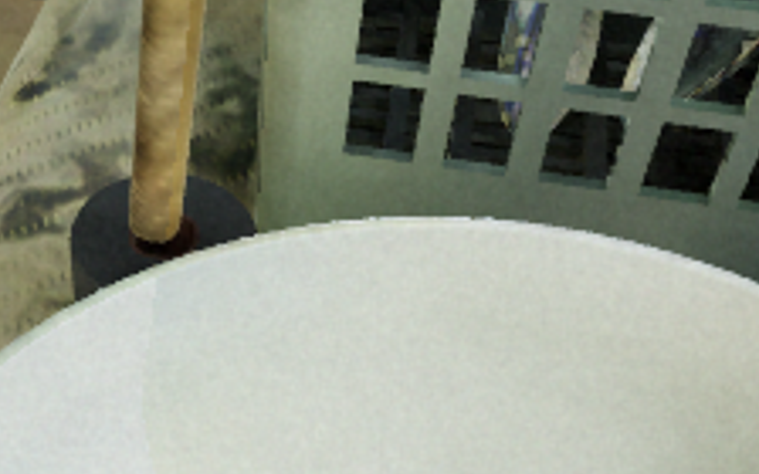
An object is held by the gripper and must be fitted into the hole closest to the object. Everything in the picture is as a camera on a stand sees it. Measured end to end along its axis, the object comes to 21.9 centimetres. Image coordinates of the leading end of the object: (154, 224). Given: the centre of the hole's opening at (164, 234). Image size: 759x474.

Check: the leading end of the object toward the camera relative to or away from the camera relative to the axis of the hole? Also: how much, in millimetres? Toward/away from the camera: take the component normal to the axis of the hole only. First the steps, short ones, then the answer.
Lower end at (154, 224), hole at (164, 234)
Gap along the axis ≈ 10.0 mm
Pushed straight in, it lands at (155, 292)
Its miss has a component of 58.2 px toward the camera
Scale that way ≈ 6.49 px/mm
Offset = 58.2 / 6.49 = 9.0 mm
Final answer: toward, 9.0 mm

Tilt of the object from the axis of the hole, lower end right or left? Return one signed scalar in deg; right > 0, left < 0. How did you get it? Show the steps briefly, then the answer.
Lower end at (154, 224)
20 mm back along its center line: (166, 90)
If it were straight, that would be at (152, 61)
The difference has a component of 13.5 px right
At about 11.15 px/mm, that's 13.5 / 11.15 = 1.2 mm
Its back end leans asin(1.2 / 20) = 3° that way, so its lower end points left
Final answer: -3

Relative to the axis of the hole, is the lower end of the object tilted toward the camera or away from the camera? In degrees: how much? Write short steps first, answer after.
If it were straight, the object would be seen about 47° from end-on
It's seen about 36° from end-on
Its back end leans 47 - 36 = 11° toward the camera, so its lower end points away from the camera
Final answer: away, 11°

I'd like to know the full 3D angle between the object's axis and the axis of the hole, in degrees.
11°
